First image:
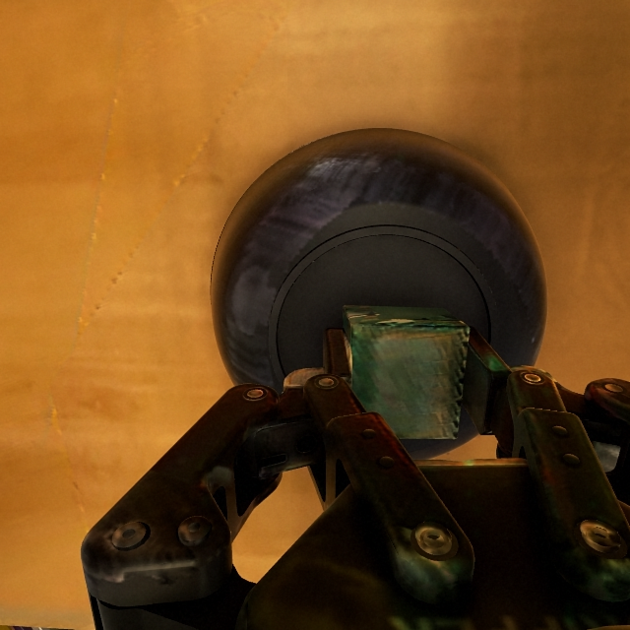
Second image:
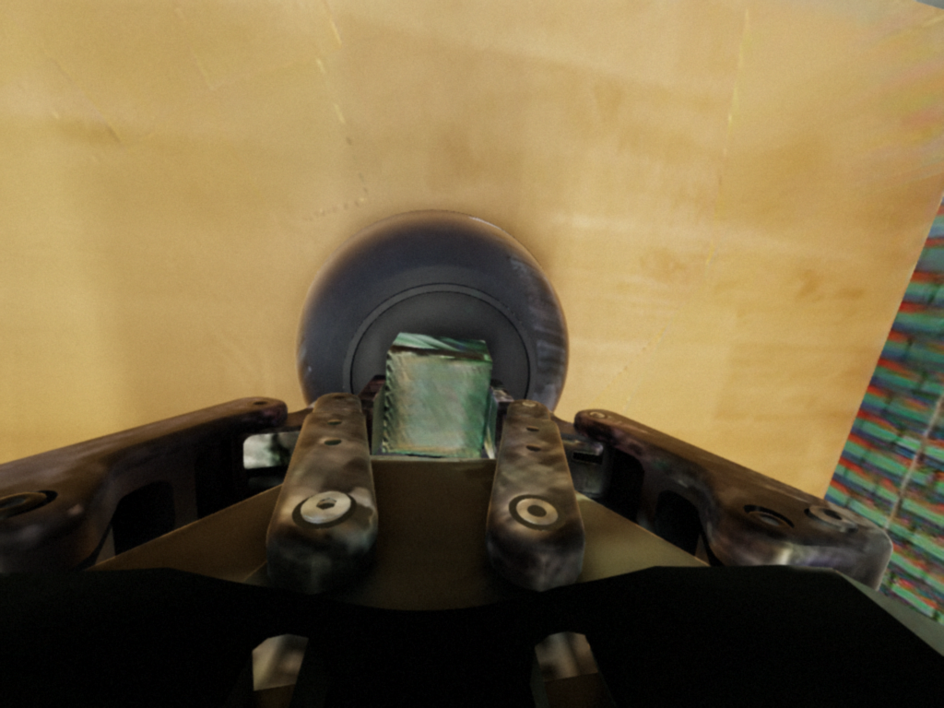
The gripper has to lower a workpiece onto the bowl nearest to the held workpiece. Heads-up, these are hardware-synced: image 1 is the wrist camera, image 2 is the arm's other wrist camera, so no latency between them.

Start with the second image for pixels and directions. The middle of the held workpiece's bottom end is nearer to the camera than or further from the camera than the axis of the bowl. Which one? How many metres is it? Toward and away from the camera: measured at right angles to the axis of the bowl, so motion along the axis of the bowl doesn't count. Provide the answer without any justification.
0.004 m nearer
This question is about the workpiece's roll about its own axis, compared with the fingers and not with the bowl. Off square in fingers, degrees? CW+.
+2°
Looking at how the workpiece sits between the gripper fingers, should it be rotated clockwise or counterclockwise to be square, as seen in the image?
Counterclockwise
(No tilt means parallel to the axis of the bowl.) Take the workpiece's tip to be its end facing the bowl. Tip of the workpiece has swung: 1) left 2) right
2
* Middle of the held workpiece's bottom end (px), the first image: [390, 356]
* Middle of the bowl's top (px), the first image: [378, 340]
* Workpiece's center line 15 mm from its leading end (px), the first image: [397, 371]
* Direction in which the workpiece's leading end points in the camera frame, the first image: [-0.02, -0.26, 0.97]
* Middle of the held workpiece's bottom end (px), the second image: [439, 380]
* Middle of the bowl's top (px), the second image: [445, 379]
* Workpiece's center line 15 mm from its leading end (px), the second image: [438, 392]
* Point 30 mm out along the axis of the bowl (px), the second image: [451, 403]
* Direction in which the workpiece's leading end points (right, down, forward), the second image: [-0.07, -0.27, 0.96]
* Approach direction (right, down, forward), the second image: [-0.15, -0.25, 0.96]
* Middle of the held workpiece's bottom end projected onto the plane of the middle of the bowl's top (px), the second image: [438, 373]
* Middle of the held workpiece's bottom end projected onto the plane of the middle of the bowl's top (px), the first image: [387, 347]
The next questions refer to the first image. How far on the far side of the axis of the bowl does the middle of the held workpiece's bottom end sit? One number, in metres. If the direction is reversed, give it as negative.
0.004
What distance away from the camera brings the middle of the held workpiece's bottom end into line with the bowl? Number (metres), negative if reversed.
-0.004
